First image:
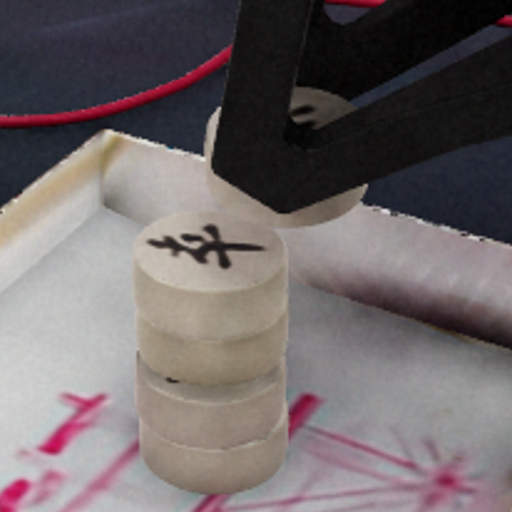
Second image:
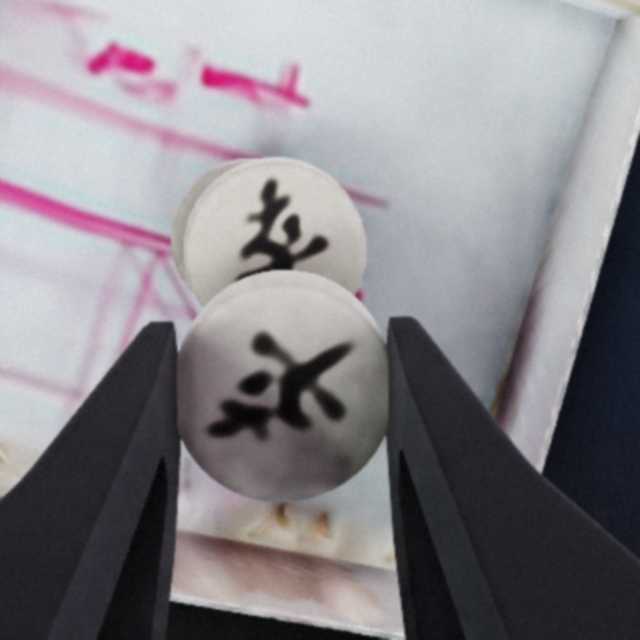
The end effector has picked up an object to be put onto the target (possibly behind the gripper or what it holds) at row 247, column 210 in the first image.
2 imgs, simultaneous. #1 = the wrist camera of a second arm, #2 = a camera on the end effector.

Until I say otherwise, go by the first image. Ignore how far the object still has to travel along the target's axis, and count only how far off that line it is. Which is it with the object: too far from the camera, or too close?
Too close to the camera, 3.0 mm.

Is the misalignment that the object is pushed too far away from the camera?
No

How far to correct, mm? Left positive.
12.2 mm

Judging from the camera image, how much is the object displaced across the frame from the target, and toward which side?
12.2 mm toward the right

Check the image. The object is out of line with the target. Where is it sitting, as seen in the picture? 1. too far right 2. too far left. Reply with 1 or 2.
1

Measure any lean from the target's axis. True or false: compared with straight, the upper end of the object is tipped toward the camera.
True

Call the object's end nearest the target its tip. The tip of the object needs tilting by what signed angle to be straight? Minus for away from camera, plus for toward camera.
+7°
